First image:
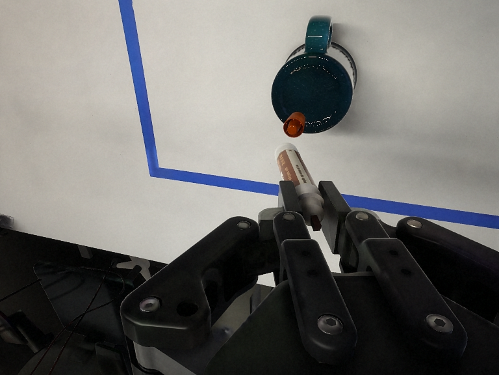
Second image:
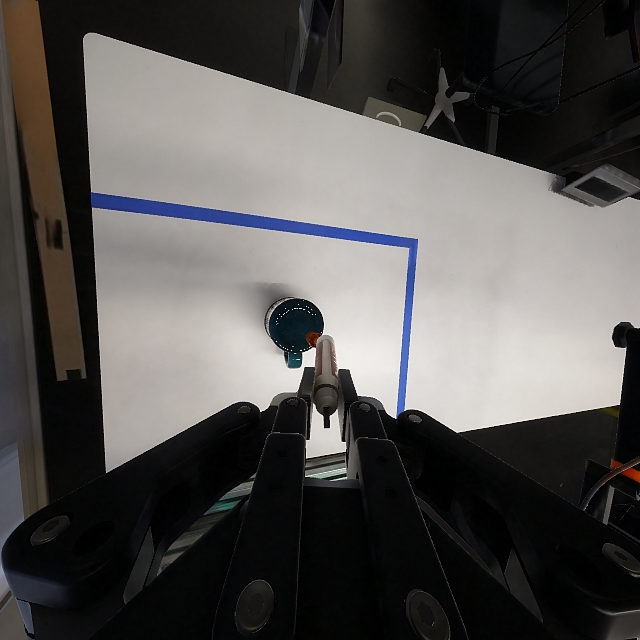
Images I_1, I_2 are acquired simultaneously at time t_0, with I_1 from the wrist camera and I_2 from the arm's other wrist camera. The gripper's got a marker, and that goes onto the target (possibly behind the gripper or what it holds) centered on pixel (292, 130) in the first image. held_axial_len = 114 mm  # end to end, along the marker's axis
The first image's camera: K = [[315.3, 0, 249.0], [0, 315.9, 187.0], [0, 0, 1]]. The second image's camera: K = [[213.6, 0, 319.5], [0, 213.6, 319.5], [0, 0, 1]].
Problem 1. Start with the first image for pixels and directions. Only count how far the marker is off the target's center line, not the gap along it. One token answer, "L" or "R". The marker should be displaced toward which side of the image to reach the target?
L
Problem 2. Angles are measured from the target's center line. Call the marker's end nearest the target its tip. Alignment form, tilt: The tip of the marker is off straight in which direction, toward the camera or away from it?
The tip is off straight by 14° away from the camera.
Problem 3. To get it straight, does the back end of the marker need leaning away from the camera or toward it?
Away from the camera
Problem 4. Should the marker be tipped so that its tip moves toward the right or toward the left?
Its tip should move toward the right.
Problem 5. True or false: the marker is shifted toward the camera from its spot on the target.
False
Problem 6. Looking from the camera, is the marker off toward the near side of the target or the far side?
Far side
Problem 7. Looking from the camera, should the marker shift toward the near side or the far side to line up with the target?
Near side
